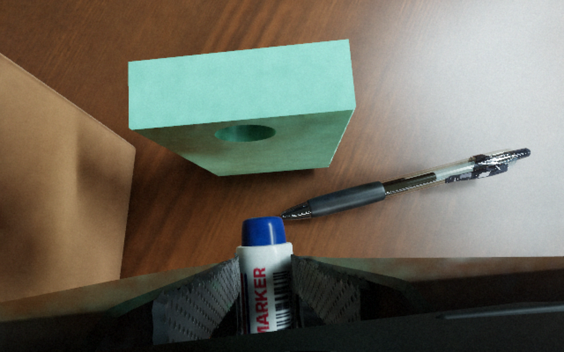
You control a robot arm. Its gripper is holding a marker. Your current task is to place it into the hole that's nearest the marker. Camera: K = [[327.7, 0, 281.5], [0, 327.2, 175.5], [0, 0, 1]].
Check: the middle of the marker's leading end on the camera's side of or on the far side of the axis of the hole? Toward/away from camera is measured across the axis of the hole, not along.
Camera's side
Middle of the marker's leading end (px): x=262, y=217
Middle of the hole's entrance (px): x=245, y=134
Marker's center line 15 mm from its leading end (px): x=265, y=270
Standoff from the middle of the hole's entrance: 25.8 mm
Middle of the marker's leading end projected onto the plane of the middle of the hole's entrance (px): x=256, y=131
